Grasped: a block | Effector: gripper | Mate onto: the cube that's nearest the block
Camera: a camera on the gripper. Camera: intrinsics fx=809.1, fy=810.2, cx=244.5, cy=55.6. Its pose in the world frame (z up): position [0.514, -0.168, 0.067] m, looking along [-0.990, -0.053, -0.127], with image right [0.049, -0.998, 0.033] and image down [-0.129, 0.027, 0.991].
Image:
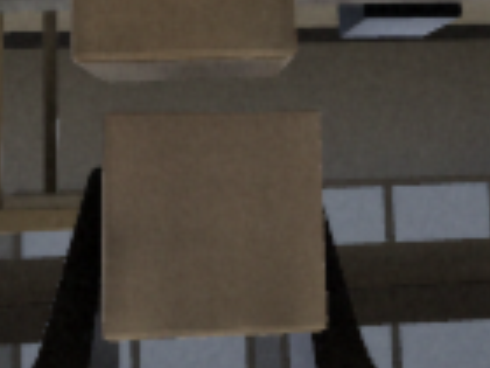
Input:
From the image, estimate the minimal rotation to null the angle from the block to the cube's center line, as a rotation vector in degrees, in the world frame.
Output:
[1, 0, 0]
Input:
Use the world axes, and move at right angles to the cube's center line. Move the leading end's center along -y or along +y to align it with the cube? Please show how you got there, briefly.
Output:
Move right ≈ -2.2 mm, along [-0.01, -1.00, 0.00]
Move farther from the camera ≈ -4.2 mm, along [-1.00, 0.01, 0.00]
y: -2.2 × -1.0 + -4.2 × 0.01 = 2.2 mm
Answer: +y
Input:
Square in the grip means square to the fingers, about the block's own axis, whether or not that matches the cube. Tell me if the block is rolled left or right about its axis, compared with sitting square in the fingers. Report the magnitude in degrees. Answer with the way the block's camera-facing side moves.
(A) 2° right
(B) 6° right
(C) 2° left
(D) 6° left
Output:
B
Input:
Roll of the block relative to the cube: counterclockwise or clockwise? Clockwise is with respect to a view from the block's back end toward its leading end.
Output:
clockwise
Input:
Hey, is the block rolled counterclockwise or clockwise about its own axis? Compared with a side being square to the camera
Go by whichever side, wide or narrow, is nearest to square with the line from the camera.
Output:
clockwise
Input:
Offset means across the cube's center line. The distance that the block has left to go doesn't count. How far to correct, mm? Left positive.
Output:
2.2 mm
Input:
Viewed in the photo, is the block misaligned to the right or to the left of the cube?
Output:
Right
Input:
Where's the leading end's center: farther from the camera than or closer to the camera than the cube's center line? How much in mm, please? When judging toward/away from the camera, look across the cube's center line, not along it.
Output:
Unclear from this view: somewhere between 0.0 mm and 19.0 mm farther. A closer look or another angle would help.
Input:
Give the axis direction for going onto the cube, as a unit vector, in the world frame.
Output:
[0.00, 0.00, -1.00]
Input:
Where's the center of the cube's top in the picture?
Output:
[187, 71]
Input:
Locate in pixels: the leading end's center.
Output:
[203, 116]
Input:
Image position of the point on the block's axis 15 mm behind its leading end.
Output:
[204, 218]
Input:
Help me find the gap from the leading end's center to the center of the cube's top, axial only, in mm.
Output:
6.4
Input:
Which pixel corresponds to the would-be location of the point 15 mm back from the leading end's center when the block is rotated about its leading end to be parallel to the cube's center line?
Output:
[206, 218]
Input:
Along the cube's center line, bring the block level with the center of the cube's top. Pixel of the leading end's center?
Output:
[202, 74]
